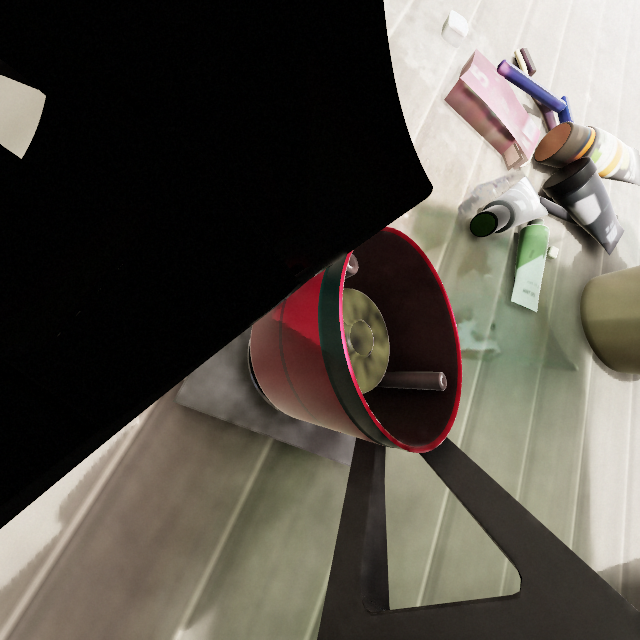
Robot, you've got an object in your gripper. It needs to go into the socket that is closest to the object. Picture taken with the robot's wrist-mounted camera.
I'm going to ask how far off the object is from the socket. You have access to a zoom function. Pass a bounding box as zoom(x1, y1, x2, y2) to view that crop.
zoom(190, 240, 480, 530)
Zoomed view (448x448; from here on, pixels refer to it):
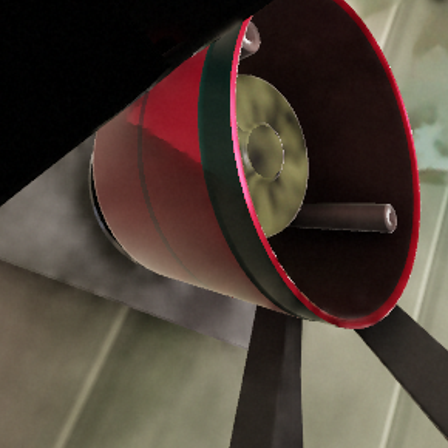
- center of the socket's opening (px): (189, 174)
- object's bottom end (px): (194, 162)
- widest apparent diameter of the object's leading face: 215 px
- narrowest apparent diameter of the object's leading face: 172 px
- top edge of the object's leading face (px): (190, 64)
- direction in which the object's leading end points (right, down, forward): [-0.62, 0.19, 0.76]
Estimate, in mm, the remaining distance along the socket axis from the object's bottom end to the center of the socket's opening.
Can't tell exactly when looking along the axis: roughly 11 to 24 mm. A look from the side would help.
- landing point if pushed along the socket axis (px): (185, 163)
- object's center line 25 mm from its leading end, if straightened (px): (220, 160)
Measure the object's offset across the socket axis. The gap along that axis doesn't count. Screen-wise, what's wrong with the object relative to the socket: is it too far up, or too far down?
It's too far up on the screen.
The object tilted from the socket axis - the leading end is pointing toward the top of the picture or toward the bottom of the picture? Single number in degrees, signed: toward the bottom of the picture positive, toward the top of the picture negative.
4
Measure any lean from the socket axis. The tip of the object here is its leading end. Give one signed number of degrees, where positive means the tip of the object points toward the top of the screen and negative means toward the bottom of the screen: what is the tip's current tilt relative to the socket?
-4
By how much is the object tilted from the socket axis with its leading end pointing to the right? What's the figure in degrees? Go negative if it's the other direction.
-23
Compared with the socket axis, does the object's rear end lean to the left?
no
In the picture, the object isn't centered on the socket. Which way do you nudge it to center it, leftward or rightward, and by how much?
Rightward, 1.6 mm
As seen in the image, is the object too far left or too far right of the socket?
Too far left
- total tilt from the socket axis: 24 degrees
